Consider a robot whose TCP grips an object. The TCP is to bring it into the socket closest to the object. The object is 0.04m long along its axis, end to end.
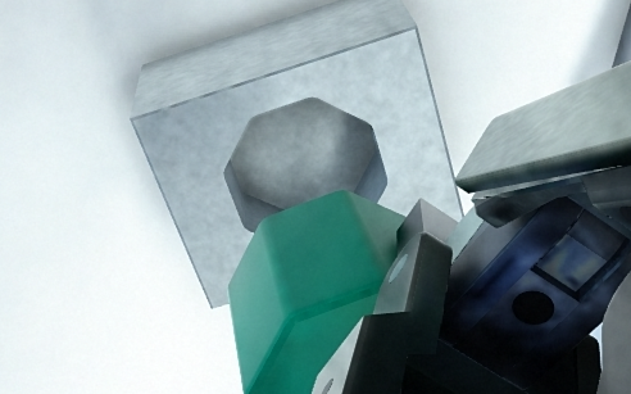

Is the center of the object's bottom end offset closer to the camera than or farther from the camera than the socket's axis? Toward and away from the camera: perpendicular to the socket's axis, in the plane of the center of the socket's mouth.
Closer
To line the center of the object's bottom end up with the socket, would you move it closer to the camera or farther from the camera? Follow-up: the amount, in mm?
7.8 mm farther
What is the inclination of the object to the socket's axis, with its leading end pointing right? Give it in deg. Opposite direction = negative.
-4
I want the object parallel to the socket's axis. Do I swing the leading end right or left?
Right
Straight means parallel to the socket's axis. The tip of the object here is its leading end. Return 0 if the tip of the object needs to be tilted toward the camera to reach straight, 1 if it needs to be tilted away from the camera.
0
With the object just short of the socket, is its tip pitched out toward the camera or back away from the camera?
Back away from the camera
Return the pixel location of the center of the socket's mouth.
[307, 178]
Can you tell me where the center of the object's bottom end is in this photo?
[333, 288]
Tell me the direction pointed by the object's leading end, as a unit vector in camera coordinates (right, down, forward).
[-0.17, -0.48, 0.86]
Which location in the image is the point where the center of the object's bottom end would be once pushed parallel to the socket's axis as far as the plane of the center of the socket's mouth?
[306, 149]
